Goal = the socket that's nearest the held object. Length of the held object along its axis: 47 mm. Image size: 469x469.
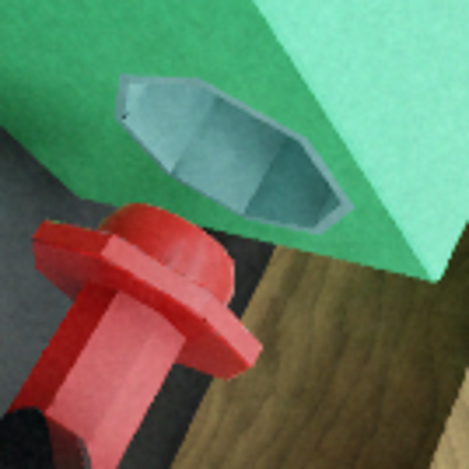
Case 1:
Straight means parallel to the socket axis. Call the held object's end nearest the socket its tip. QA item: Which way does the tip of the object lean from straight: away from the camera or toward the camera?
The tip leans 3° away from the camera.
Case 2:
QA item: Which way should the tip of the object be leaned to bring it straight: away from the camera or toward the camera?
The tip should be leaned 3° toward the camera.
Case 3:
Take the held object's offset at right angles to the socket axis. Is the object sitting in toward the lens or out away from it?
in
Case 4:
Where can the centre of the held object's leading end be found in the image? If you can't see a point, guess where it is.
x=177, y=240
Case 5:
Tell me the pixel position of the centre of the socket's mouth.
x=225, y=159
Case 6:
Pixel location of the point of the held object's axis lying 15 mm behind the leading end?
x=115, y=346
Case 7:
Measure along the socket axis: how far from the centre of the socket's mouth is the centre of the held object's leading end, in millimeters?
13.5 mm
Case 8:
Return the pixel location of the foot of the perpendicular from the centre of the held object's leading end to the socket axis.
x=174, y=245
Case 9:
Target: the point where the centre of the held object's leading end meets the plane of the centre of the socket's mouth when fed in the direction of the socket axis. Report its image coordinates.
x=228, y=151
